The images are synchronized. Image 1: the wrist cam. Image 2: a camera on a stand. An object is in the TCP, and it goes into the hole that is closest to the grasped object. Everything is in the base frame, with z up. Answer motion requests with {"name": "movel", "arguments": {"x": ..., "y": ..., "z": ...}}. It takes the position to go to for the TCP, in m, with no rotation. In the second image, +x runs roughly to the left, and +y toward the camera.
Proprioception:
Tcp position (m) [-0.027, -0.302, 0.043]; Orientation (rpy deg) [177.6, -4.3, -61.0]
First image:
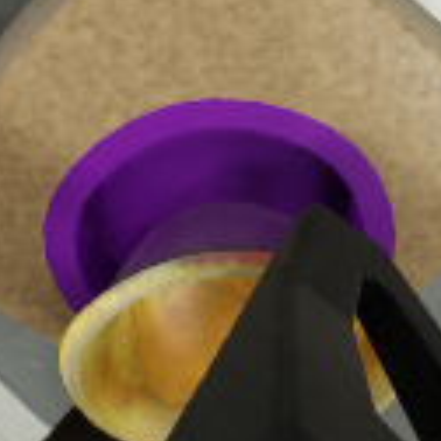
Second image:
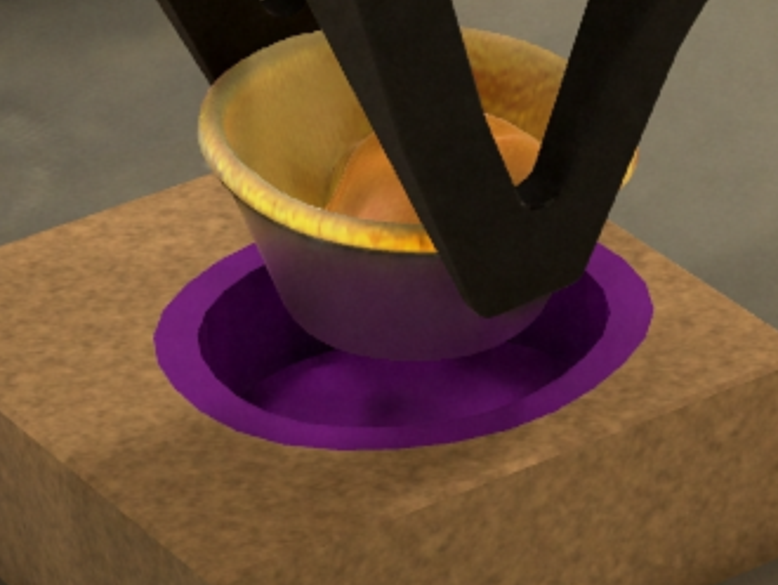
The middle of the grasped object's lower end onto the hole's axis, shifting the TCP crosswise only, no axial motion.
{"name": "movel", "arguments": {"x": -0.026, "y": -0.302, "z": 0.043}}
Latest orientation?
[177.6, -4.3, -61.0]
